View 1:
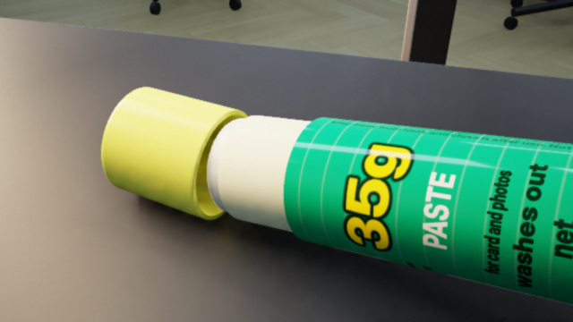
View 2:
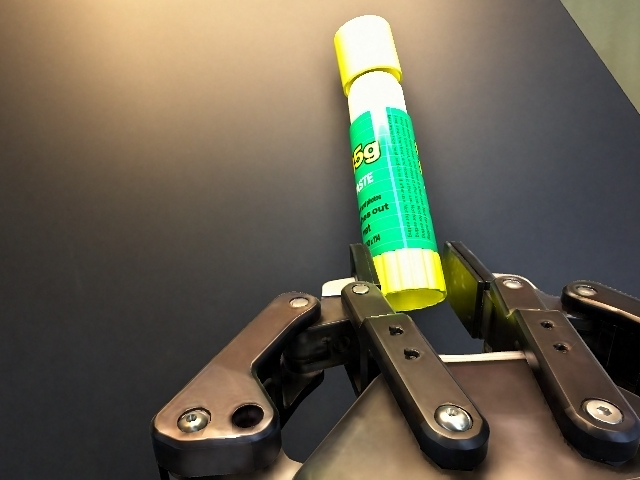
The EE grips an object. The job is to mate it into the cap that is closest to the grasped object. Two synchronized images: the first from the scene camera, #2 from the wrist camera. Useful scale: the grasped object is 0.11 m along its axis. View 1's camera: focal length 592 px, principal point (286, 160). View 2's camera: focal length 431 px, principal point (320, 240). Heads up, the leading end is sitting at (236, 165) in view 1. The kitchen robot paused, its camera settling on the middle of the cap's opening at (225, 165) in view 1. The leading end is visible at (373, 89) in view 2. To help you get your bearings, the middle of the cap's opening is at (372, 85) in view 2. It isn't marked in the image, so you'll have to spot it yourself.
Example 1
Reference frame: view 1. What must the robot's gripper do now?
Swing the object's rear end 6 degrees toward the bottom of the picture and 11 degrees to the far side, pivoting on its leading end. Move the object 0.9 mm toward the bottom of the picture and 1.2 mm to the far side. Then push it straight in.
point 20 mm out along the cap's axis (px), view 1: (293, 186)
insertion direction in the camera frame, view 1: [-0.89, -0.26, 0.37]
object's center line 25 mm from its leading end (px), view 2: (380, 129)
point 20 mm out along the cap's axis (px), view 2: (380, 120)
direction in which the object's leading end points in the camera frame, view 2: [-0.07, -0.90, 0.43]
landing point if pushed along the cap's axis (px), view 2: (372, 83)
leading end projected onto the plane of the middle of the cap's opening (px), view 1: (224, 161)
